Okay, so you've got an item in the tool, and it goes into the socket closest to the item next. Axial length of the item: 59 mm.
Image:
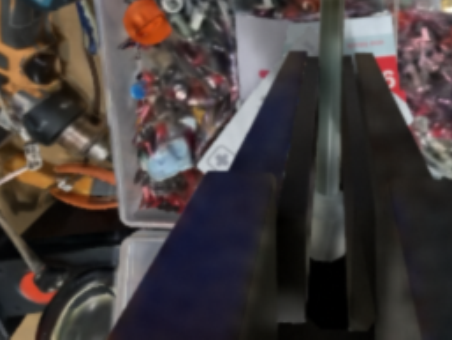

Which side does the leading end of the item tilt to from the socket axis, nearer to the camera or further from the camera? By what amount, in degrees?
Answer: nearer, 8.2°
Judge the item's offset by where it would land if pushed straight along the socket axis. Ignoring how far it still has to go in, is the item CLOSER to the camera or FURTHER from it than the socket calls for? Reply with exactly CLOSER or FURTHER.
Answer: FURTHER
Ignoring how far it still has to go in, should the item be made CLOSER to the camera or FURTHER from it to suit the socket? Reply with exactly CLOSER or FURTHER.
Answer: CLOSER
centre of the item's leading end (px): (323, 247)
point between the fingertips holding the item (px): (329, 84)
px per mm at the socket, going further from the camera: 5.2
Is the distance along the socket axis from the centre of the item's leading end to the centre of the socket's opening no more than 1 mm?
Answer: no
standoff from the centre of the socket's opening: 5.6 mm
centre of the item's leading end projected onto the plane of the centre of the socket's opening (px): (322, 268)
